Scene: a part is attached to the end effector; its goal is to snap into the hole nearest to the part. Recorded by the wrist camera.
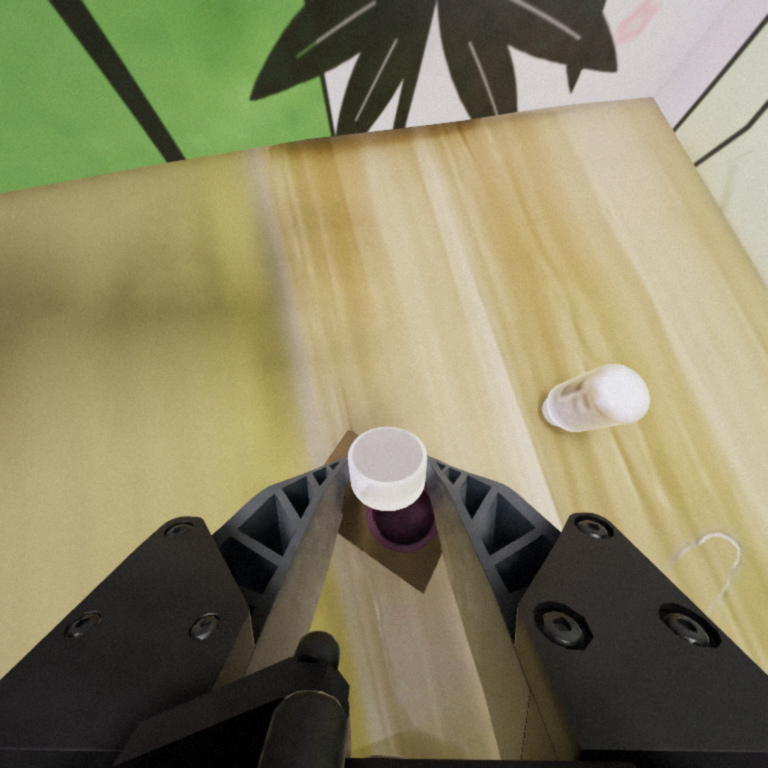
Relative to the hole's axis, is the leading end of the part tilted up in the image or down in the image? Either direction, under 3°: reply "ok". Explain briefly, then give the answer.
Leading end at [387, 478]
10 mm back along its center line: [387, 460]
If it were straight, that would be at [384, 470]
The difference has a component of 10.4 px up in the image
At about 2.8 px/mm, that's 10.4 / 2.8 = 3.7 mm
Its tail end leans asin(3.7 / 10) = 22° that way, so its leading end points down in the image
Final answer: down

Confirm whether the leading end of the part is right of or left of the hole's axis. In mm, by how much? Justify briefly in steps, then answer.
Leading end at [387, 478], hole at [403, 509]
Gap along the axis ≈ 39.2 mm
Pushed straight in, it lands at [396, 502]
Its miss has a component of 6.2 px left
Scale that way ≈ 2.1 px/mm
Offset = 6.2 / 2.1 = 3.0 mm
Final answer: left, 3.0 mm

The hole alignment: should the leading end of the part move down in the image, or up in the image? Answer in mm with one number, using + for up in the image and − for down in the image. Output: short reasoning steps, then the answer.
Leading end at [387, 478], hole at [403, 509]
Gap along the axis ≈ 39.2 mm
Pushed straight in, it lands at [396, 502]
Its miss has a component of 7.8 px up in the image
Scale that way ≈ 2.22 px/mm
Offset = 7.8 / 2.22 = 3.5 mm
Final answer: -3.5

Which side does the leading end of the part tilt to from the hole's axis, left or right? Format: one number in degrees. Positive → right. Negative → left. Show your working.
Leading end at [387, 478]
10 mm back along its center line: [387, 460]
If it were straight, that would be at [384, 470]
The difference has a component of 2.5 px right
At about 2.83 px/mm, that's 2.5 / 2.83 = 0.9 mm
Its tail end leans asin(0.9 / 10) = 5° that way, so its leading end points left
Final answer: -5
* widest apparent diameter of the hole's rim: 67 px
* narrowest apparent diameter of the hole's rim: 63 px
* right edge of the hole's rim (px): [434, 508]
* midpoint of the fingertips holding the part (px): [387, 460]
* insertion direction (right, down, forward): [0.12, 0.54, 0.83]
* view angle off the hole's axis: 11°
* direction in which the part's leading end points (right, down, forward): [0.02, 0.81, 0.58]
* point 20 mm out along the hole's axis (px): [399, 500]
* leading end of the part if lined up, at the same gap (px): [396, 488]
